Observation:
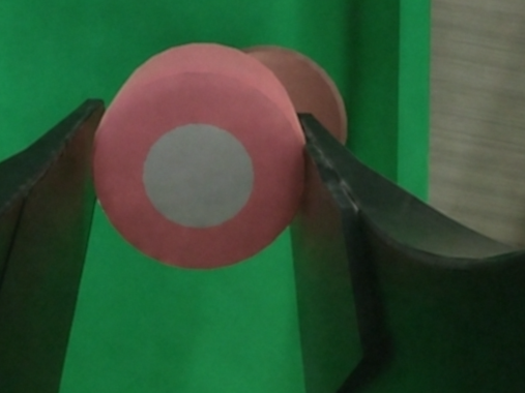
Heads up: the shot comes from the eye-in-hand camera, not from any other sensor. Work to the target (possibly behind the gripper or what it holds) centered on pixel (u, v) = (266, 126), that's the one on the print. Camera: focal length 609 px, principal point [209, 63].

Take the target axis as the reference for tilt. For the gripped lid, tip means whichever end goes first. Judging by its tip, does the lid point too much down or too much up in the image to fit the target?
up
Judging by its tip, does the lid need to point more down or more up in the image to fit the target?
down
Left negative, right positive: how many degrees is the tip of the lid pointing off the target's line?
2°
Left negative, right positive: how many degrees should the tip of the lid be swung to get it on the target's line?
-2°
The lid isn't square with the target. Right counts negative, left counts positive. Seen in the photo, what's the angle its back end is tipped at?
2°
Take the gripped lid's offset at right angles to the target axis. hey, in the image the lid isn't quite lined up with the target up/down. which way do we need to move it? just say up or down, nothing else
up
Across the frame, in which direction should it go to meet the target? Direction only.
right
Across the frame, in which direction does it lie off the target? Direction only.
left
